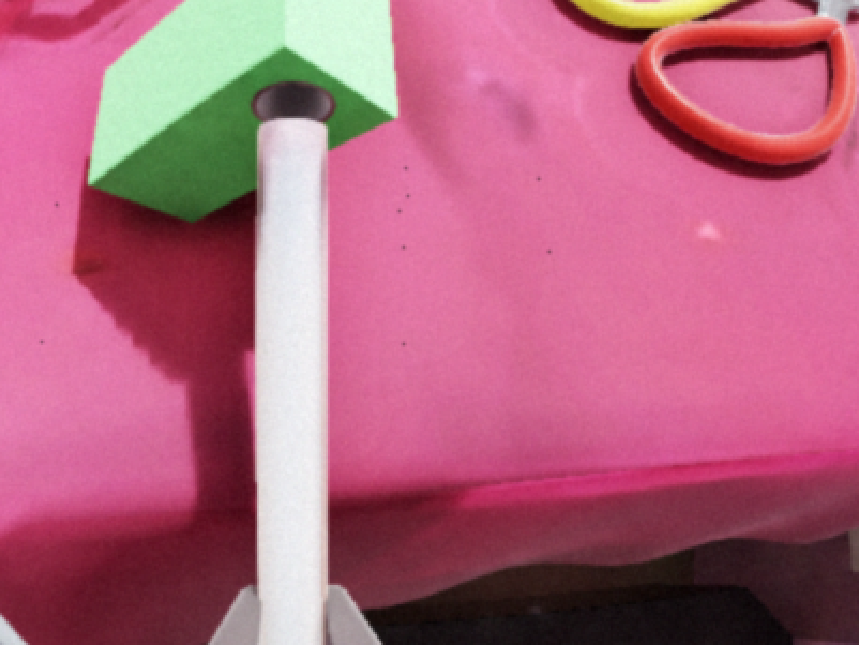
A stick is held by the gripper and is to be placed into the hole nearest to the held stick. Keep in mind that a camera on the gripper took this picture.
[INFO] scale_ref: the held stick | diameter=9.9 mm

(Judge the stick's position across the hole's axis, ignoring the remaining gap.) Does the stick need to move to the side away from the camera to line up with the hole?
No

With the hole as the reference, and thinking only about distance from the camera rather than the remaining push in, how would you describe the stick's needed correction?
Closer to the camera

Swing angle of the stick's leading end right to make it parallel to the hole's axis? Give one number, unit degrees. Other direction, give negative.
0

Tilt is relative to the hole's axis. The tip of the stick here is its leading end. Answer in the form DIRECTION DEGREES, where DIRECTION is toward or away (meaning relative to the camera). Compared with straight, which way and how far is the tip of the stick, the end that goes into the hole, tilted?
toward 14

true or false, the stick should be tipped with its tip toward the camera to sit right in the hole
false
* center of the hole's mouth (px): (293, 106)
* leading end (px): (292, 129)
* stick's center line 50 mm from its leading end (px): (292, 475)
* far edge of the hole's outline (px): (293, 126)
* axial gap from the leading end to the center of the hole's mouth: 3 mm
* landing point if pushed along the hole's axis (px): (292, 113)
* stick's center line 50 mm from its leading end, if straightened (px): (291, 476)
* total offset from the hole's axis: 2 mm
